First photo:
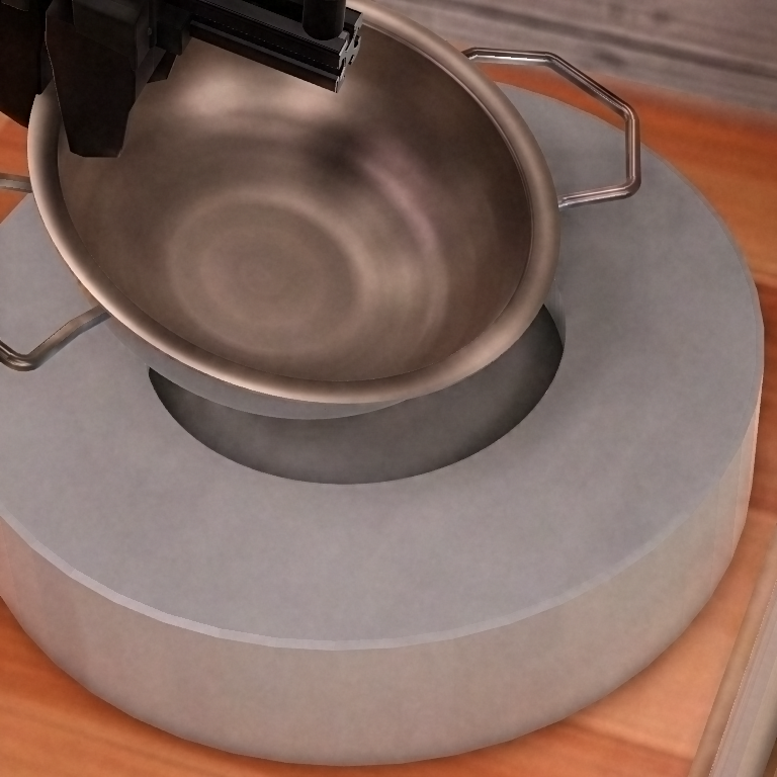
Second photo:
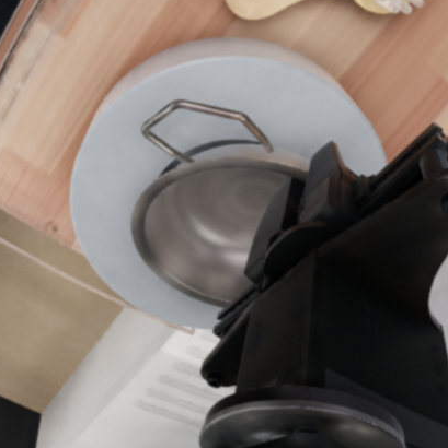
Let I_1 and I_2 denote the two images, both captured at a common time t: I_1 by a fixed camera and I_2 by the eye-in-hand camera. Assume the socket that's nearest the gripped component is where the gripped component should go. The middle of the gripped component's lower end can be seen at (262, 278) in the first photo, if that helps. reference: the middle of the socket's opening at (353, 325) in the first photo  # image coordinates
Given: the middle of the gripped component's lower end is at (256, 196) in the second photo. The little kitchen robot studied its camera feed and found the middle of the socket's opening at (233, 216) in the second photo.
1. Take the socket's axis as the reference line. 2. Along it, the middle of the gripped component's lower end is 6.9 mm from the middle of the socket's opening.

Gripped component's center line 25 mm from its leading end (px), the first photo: (294, 193)
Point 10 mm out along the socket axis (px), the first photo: (351, 285)
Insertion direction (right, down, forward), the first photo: [0.03, 0.69, 0.72]
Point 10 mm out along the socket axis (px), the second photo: (235, 229)
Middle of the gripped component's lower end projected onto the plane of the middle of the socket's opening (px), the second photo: (254, 188)
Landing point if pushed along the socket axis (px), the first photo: (265, 305)
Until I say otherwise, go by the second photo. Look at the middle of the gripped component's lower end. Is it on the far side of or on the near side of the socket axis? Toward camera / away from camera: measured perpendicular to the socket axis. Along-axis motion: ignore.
Near side
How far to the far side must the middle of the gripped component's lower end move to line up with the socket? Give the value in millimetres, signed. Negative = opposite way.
12.8
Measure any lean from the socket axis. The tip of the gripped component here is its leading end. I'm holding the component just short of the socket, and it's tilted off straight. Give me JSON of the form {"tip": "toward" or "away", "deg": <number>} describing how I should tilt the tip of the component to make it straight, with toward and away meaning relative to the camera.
{"tip": "away", "deg": 13}
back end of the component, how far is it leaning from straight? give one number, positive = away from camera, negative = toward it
+13°
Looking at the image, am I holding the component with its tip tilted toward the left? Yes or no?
No
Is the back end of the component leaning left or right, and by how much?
Left, 14°
